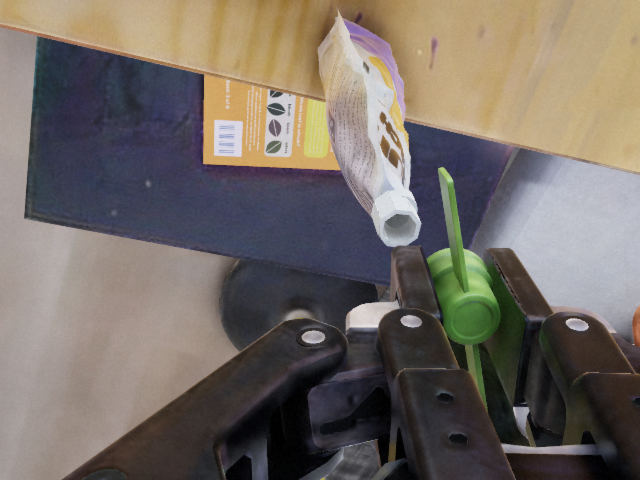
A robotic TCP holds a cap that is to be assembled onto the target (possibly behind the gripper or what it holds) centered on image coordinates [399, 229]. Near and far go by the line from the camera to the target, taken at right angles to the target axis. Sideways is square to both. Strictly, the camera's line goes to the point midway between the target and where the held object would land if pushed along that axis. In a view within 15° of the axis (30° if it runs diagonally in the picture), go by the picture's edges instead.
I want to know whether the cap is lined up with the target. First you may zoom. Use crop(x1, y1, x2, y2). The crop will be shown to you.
crop(310, 150, 520, 360)
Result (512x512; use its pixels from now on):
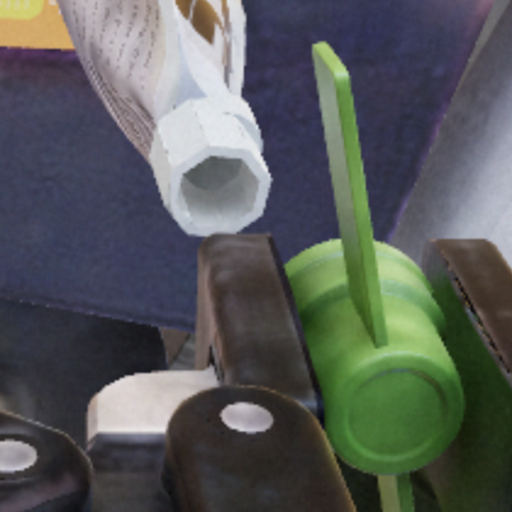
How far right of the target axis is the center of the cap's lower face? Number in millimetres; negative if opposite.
7.3
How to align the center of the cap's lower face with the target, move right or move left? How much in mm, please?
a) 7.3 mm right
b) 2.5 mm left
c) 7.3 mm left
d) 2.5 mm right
c
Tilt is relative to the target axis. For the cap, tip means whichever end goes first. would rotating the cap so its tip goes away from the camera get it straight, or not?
no
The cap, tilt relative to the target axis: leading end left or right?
Left
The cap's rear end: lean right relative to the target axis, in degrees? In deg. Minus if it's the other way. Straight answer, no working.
3
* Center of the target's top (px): (217, 192)
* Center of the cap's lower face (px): (342, 318)
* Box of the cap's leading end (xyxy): [253, 236, 431, 398]
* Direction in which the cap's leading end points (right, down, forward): [-0.07, -0.39, 0.92]
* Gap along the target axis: 28.1 mm
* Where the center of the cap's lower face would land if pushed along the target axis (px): (283, 184)
